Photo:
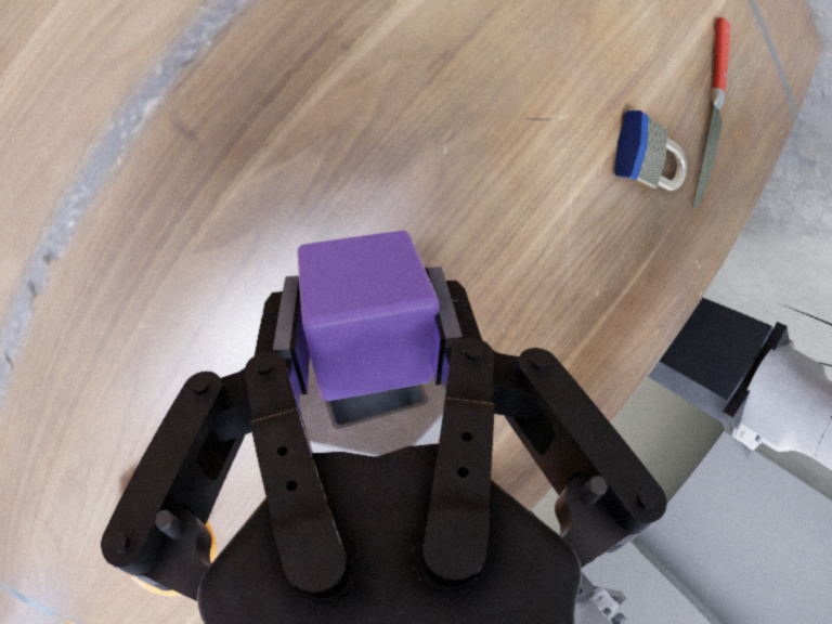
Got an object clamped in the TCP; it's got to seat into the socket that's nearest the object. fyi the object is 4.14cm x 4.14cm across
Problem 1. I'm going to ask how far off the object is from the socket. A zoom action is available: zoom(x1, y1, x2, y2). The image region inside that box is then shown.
zoom(190, 210, 540, 560)
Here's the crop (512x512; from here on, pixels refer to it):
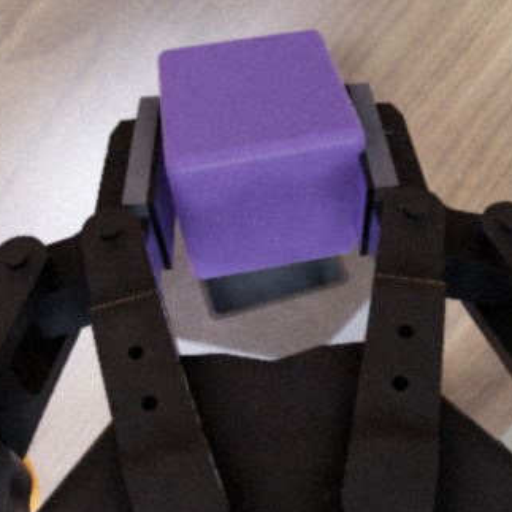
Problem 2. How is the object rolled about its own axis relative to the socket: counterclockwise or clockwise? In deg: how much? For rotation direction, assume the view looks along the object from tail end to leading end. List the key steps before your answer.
Across its leading end, its midline runs from (186, 220) to (335, 195)
Matched to the socket, that would run from (187, 226) to (332, 189)
So it's rolled about 6° clockwise
=> clockwise, 6 degrees
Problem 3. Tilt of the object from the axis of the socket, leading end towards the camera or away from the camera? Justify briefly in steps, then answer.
Leading end at (261, 207)
30 mm back along its center line: (254, 124)
If it were straight, that would be at (256, 129)
The difference has a component of 5.4 px away from the camera
At about 3.09 px/mm, that's 5.4 / 3.09 = 1.7 mm
Its tail end leans asin(1.7 / 30) = 3° that way, so its leading end points towards the camera
=> towards
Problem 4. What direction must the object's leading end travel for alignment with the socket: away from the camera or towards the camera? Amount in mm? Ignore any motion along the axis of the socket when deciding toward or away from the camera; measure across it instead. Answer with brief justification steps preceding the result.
Leading end at (261, 207), socket at (261, 243)
Gap along the axis ≈ 37.0 mm
Pushed straight in, it lands at (266, 278)
Its miss has a component of 35.0 px towards the camera
Scale that way ≈ 2.64 px/mm
Offset = 35.0 / 2.64 = 13.3 mm
=> away, 13.3 mm
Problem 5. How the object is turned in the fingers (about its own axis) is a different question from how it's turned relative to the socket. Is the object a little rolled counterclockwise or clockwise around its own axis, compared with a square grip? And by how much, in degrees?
counterclockwise, 7 degrees
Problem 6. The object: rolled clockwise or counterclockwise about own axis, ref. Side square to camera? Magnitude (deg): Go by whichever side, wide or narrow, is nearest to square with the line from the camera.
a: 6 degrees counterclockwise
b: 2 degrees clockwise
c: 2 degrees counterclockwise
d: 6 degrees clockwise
a
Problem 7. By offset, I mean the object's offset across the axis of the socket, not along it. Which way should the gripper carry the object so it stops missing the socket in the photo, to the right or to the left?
It should carry it to the left.
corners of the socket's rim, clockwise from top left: (185, 210), (301, 180), (344, 278), (215, 315)
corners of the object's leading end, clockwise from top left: (179, 166), (317, 144), (355, 254), (194, 283)
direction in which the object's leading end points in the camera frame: [-0.03, 0.71, 0.70]
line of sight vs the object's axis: 40 degrees
